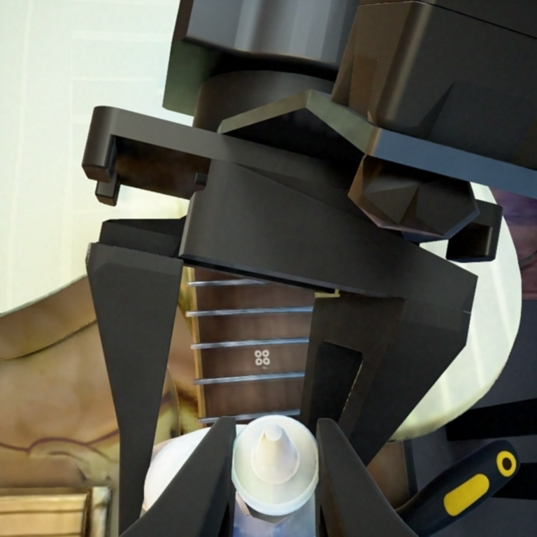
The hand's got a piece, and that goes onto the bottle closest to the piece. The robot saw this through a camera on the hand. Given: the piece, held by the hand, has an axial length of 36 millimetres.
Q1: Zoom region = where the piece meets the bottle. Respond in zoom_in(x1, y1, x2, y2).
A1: zoom_in(190, 277, 450, 537)
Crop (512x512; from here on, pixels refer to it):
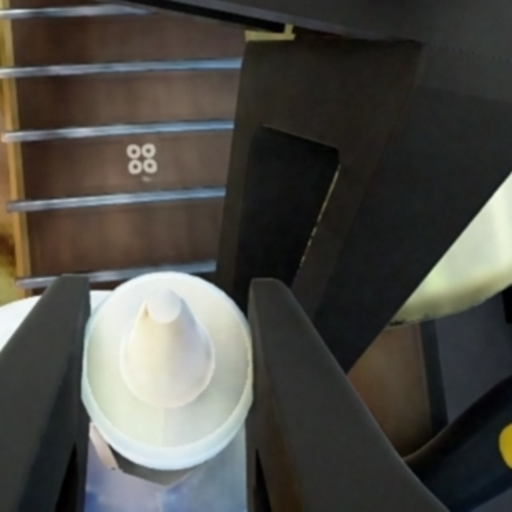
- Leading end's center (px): (168, 378)
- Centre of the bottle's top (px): (161, 417)
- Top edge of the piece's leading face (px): (171, 293)
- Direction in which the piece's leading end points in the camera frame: [0.02, 0.45, 0.89]
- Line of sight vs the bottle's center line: 16°
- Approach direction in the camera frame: [-0.26, 0.32, 0.91]
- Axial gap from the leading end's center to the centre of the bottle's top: 3.9 mm
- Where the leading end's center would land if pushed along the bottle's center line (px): (157, 378)
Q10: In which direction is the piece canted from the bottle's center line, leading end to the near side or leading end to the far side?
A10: Far side
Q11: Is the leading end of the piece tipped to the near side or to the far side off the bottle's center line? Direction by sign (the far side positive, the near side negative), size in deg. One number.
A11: 17
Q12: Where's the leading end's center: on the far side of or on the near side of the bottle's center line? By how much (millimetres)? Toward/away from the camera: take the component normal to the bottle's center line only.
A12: Near side, 0.5 mm
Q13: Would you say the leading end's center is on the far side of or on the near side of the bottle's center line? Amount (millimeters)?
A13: Near side, 0.5 mm
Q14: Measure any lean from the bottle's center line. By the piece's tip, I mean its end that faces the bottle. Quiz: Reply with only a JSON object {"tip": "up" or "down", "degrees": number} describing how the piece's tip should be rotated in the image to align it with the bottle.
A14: {"tip": "up", "degrees": 7}
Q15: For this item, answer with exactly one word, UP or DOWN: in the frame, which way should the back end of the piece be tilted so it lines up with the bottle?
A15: DOWN
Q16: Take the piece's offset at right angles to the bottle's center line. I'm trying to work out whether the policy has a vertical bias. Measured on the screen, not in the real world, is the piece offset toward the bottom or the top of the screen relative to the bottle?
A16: Top
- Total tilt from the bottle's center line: 18°
